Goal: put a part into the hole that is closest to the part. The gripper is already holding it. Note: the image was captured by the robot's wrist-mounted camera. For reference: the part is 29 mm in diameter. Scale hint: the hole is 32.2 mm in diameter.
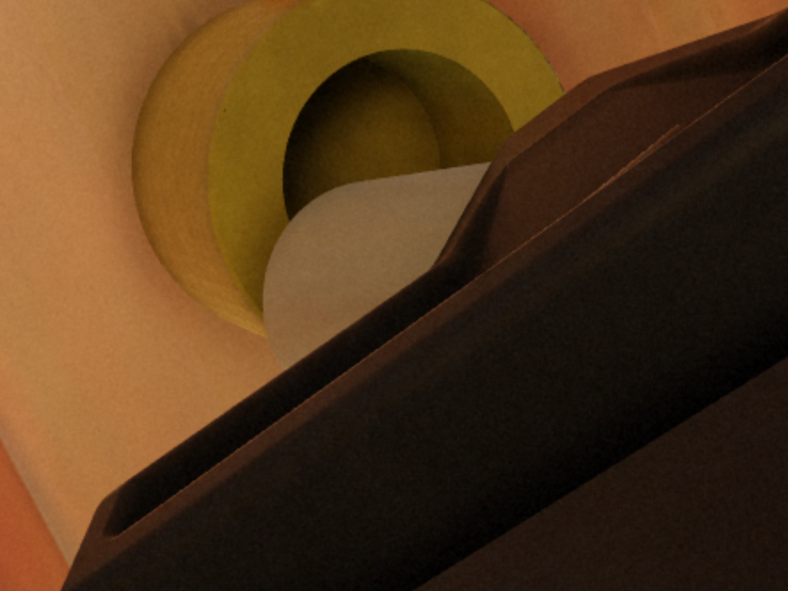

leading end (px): [374, 300]
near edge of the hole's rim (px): [285, 150]
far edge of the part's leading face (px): [477, 319]
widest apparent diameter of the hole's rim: 257 px
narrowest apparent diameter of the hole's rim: 237 px
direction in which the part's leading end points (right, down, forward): [-0.50, 0.02, 0.86]
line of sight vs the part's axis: 25°
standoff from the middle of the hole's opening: 4.3 mm
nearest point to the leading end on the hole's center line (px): [419, 179]

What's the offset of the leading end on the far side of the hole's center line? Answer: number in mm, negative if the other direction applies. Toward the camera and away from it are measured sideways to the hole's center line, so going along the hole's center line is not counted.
-2.6

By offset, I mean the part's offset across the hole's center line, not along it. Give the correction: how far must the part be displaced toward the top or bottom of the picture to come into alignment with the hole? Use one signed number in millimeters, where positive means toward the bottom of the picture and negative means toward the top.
-15.6 mm

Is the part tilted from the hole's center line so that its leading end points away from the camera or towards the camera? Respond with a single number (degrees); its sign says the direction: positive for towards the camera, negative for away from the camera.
2

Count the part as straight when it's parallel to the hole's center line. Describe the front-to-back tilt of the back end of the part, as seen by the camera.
Leaning away from the camera
